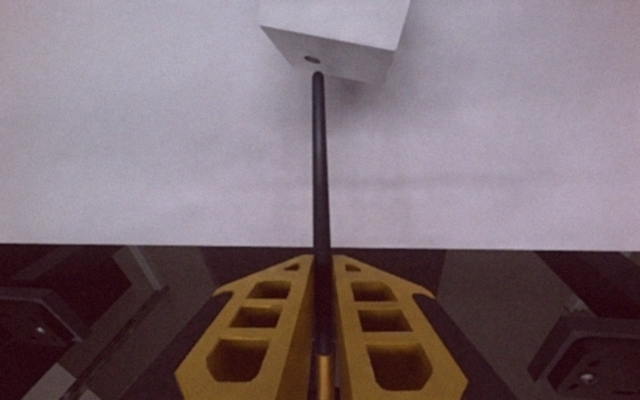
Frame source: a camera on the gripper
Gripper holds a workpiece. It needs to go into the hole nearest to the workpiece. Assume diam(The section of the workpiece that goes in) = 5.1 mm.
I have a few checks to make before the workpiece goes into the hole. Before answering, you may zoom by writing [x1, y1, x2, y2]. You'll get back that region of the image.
[230, 30, 350, 150]
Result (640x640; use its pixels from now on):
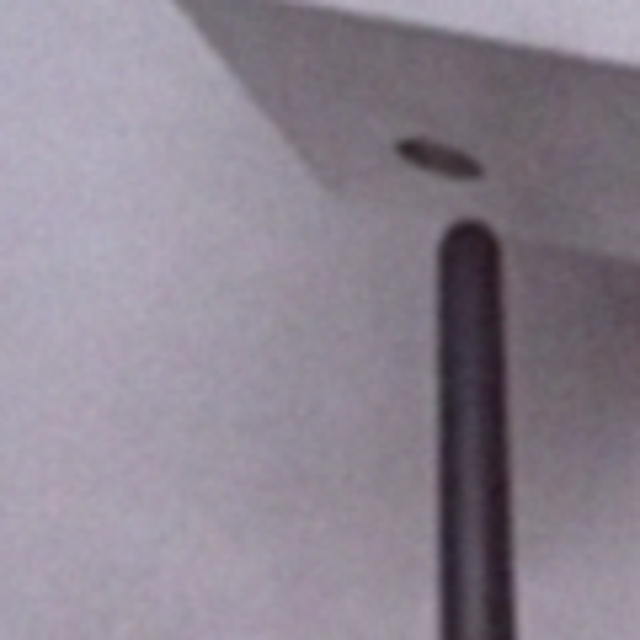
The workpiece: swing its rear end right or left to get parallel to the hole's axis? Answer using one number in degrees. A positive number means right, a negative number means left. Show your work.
Leading end at [468, 222]
20 mm back along its center line: [475, 525]
If it were straight, that would be at [401, 521]
The difference has a component of 72.3 px right
At about 14.26 px/mm, that's 72.3 / 14.26 = 5.1 mm
Its rear end leans asin(5.1 / 20) = 15° that way, so its leading end points left
Answer: -15
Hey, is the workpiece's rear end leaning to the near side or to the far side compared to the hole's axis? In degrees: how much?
Near side, 8°
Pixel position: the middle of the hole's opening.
[439, 160]
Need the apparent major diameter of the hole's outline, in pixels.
94 px
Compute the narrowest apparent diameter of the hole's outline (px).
31 px
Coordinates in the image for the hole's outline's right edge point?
[485, 174]
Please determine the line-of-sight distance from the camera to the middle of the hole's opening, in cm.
9.8 cm
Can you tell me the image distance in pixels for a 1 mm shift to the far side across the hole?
5.0
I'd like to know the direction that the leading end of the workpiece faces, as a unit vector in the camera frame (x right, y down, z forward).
[-0.03, -0.99, -0.11]
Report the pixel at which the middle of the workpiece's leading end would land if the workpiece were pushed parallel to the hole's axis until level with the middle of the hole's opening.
[479, 171]
